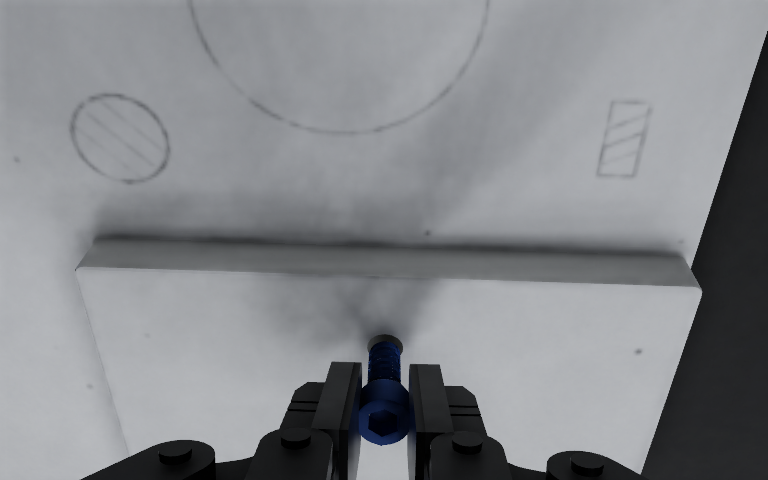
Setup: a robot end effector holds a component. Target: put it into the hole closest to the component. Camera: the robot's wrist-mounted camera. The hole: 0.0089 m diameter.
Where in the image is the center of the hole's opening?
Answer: (385, 348)

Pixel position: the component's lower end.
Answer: (384, 353)

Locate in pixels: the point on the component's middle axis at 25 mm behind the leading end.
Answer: (383, 414)

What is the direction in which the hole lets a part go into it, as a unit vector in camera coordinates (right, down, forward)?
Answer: [0.04, -0.56, 0.83]

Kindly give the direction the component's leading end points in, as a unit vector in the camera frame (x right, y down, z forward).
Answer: [0.01, -0.39, 0.92]

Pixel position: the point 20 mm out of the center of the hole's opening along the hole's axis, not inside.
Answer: (381, 407)

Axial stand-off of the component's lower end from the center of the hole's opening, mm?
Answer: 2 mm

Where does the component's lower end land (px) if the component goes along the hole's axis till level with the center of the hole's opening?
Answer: (384, 348)

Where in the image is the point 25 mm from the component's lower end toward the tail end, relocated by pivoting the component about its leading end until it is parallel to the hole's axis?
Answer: (380, 430)

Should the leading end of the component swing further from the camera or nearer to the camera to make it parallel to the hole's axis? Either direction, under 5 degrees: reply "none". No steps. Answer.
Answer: Nearer

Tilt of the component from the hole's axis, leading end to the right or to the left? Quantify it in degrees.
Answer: Left, 1.1 degrees

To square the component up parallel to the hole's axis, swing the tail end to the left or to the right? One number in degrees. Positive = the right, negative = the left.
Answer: -1.1

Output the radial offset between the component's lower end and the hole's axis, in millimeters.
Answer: 0 mm
